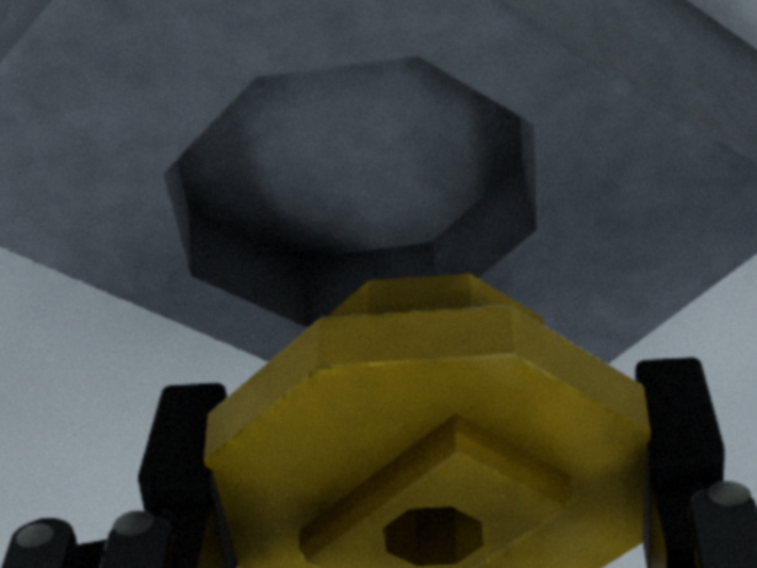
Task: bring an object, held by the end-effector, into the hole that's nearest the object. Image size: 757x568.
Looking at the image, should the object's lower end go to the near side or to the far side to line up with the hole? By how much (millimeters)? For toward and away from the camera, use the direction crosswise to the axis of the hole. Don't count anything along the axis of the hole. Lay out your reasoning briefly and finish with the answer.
Leading end at [427, 356], hole at [356, 202]
Gap along the axis ≈ 24.4 mm
Pushed straight in, it lands at [406, 210]
Its miss has a component of 14.6 px to the far side
Scale that way ≈ 5.41 px/mm
Offset = 14.6 / 5.41 = 2.7 mm
Answer: 2.7 mm to the near side
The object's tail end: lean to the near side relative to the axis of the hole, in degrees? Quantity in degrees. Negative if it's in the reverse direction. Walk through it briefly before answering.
If it were straight, the object would be seen about 52° from end-on
It's seen about 48° from end-on
Its tail end leans 52 - 48 = 4° to the near side, so its leading end points to the far side
Answer: 4
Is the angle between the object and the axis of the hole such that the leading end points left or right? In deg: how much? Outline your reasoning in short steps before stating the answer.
Leading end at [427, 356]
20 mm back along its center line: [432, 489]
If it were straight, that would be at [448, 494]
The difference has a component of 15.6 px left
At about 8.88 px/mm, that's 15.6 / 8.88 = 1.8 mm
Its tail end leans asin(1.8 / 20) = 5° that way, so its leading end points right
Answer: 5° right
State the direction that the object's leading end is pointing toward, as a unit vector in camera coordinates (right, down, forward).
[-0.02, -0.75, 0.66]
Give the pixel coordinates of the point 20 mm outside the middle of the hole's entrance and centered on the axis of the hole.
[371, 321]
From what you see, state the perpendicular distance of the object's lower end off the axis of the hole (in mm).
6.7
